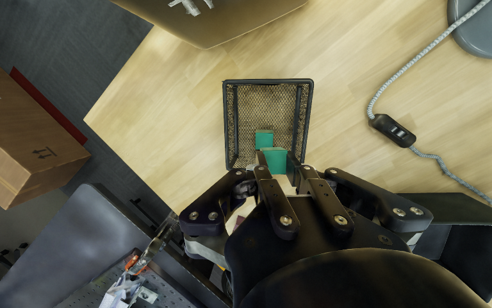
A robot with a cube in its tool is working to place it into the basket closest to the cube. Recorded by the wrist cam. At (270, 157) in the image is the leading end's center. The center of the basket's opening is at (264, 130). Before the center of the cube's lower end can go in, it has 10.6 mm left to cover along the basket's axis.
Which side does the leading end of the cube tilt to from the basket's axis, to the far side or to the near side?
far side

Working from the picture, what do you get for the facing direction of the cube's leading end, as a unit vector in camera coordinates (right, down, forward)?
[-0.03, -0.18, 0.98]

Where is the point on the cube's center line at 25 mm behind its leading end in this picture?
(274, 162)

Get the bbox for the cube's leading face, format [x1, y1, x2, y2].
[259, 146, 281, 168]

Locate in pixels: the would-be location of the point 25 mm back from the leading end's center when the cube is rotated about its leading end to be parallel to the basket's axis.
(270, 166)

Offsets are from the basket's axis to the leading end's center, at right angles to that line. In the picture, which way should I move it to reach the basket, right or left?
left

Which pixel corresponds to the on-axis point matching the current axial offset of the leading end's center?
(264, 132)

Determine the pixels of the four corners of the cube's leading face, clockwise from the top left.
(260, 147), (281, 146), (280, 168), (259, 168)

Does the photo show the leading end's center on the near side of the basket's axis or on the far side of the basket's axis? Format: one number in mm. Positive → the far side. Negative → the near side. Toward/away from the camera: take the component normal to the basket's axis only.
31

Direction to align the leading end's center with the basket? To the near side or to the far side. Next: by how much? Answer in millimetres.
near side, 31 mm

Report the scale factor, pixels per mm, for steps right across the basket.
0.8

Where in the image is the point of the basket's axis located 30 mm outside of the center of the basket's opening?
(264, 136)

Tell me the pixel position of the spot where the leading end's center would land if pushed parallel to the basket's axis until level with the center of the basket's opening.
(270, 154)

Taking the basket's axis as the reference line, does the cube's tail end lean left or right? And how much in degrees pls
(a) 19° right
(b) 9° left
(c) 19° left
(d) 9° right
d

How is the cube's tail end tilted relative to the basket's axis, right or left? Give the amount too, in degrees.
right, 9°
